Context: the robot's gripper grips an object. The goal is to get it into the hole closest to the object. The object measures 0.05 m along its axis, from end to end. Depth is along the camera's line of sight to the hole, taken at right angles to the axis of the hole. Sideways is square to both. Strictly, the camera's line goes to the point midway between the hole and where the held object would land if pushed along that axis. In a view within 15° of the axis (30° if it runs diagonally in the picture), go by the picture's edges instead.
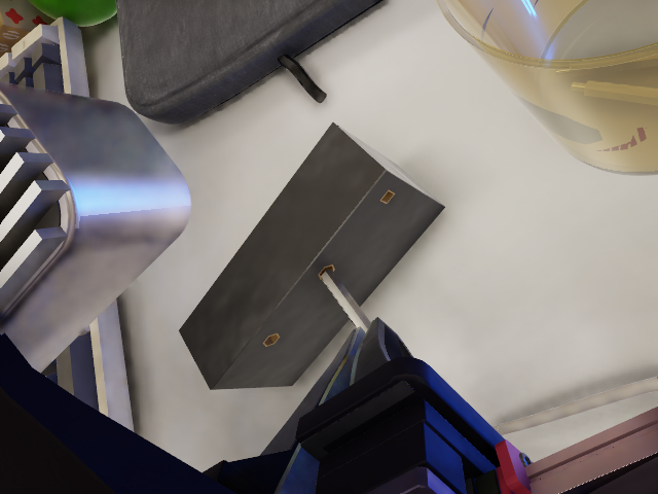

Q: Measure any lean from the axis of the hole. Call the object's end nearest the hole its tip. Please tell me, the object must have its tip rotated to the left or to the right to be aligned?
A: To the left.
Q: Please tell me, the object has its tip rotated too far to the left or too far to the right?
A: Too far to the right.
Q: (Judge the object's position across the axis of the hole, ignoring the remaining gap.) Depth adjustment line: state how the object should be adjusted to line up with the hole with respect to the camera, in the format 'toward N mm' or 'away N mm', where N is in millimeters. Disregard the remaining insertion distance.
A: away 3.0 mm
